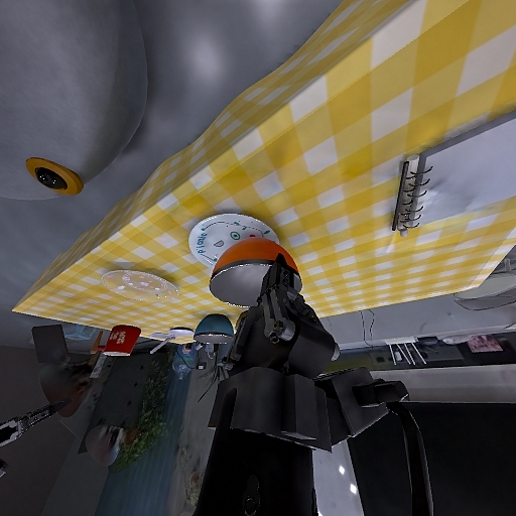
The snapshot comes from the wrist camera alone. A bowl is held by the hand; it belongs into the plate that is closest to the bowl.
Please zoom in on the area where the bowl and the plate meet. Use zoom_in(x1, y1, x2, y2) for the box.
zoom_in(160, 120, 370, 330)
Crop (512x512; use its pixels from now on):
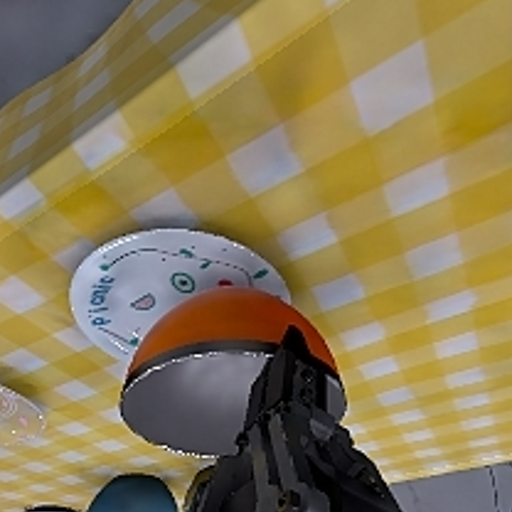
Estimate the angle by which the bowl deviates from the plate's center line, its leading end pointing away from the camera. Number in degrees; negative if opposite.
-0.1
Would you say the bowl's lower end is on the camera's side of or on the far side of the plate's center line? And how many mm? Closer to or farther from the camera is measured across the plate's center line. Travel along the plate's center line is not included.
Unclear from this view: probably between 7 mm to the camera's side and 4 mm to the far side. A closer look or another angle would help.
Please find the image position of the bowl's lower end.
[232, 321]
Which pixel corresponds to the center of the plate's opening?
[183, 318]
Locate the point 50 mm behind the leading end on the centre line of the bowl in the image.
[233, 388]
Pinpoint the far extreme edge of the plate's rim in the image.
[185, 371]
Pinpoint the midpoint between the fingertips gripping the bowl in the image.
[292, 327]
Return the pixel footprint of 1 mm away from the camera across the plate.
1.0
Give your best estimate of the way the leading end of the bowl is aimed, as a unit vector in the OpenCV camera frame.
[-0.02, -0.79, 0.61]
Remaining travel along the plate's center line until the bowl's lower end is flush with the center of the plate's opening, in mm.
3 mm
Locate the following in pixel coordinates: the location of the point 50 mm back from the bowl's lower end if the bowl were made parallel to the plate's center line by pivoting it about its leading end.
[233, 388]
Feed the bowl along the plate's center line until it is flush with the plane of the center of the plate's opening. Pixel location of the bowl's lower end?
[232, 317]
